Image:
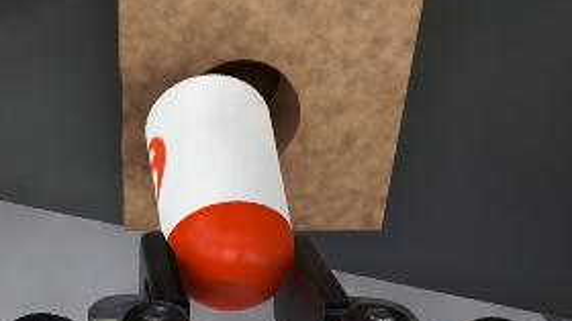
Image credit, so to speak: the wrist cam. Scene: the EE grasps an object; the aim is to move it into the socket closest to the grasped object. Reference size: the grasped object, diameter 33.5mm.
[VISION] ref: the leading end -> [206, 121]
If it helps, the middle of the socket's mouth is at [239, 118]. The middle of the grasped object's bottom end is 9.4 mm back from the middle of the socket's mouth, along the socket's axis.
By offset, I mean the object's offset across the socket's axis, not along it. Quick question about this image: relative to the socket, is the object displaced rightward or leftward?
It's displaced leftward.
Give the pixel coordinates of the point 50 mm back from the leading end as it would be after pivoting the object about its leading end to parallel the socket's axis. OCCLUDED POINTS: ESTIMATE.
[222, 212]
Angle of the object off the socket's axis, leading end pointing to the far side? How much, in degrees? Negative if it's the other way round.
-15
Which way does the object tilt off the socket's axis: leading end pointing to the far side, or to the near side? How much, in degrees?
near side, 15 deg
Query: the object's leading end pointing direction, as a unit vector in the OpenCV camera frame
[-0.02, -0.71, 0.70]
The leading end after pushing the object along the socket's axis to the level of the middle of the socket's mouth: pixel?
[203, 109]
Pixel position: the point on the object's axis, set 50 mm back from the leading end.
[230, 258]
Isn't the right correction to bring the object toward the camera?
No
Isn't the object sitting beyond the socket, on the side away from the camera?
No
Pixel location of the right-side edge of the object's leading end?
[265, 107]
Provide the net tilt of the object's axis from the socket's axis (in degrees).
15 deg
